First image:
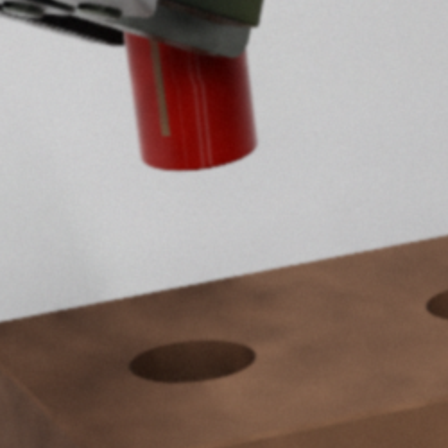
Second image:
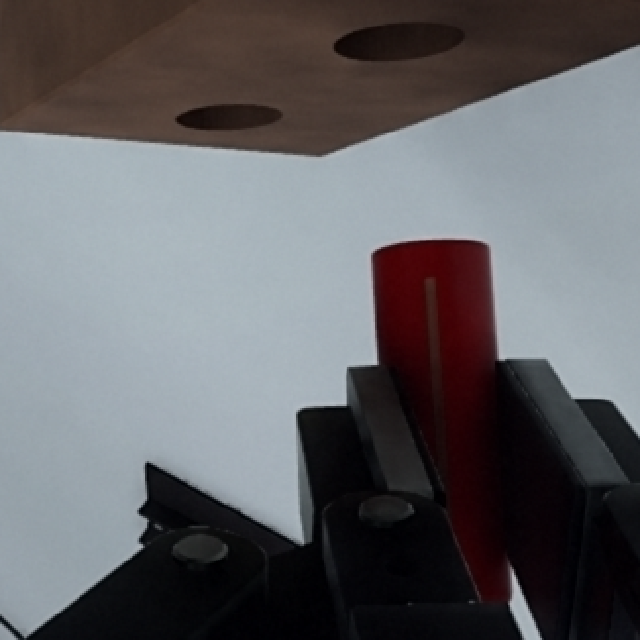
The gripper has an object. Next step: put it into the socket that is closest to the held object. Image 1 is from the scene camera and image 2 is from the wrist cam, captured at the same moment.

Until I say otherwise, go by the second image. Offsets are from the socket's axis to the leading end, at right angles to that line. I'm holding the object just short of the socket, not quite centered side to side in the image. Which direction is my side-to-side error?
Rightward.

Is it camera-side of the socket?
No.

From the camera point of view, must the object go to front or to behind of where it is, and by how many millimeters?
To front, 10 mm

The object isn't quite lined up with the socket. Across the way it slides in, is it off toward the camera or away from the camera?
away

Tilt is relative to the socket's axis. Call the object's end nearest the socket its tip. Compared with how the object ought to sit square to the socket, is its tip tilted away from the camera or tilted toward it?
Away from the camera
